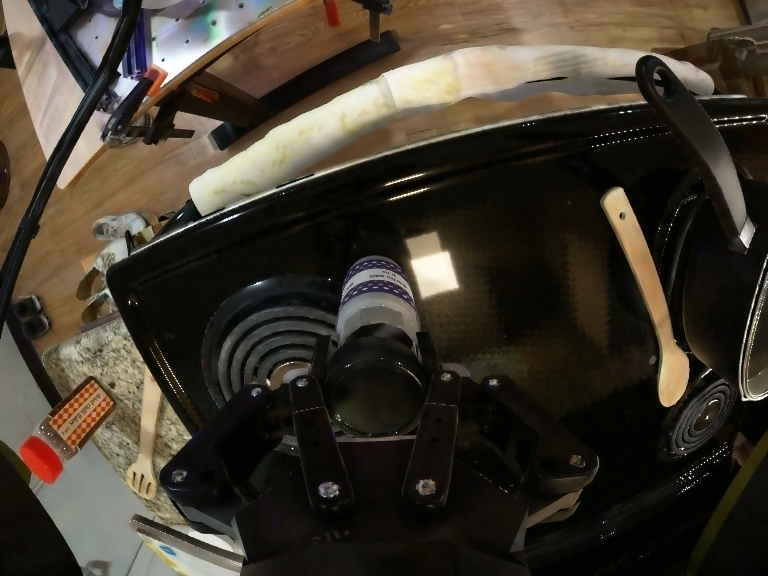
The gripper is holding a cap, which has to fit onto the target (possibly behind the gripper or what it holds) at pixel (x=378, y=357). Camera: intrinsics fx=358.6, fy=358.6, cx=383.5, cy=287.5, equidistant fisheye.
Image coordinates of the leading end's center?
(374, 377)

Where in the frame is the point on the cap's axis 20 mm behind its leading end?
(375, 402)

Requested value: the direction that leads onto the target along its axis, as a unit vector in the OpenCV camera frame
[-0.04, -0.33, 0.94]

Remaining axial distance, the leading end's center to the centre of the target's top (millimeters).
4.5 mm

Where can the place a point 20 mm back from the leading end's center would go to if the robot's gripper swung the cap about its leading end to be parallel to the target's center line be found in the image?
(374, 403)

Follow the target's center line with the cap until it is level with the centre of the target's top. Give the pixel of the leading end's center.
(374, 372)

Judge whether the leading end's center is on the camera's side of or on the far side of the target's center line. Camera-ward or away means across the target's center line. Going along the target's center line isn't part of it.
Far side

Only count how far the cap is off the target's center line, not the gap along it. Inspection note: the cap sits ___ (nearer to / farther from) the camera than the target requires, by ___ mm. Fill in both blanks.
Farther from, 8.1 mm

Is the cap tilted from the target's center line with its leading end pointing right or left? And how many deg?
Left, 1°

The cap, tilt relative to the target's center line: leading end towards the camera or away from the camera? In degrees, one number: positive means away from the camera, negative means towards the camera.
1
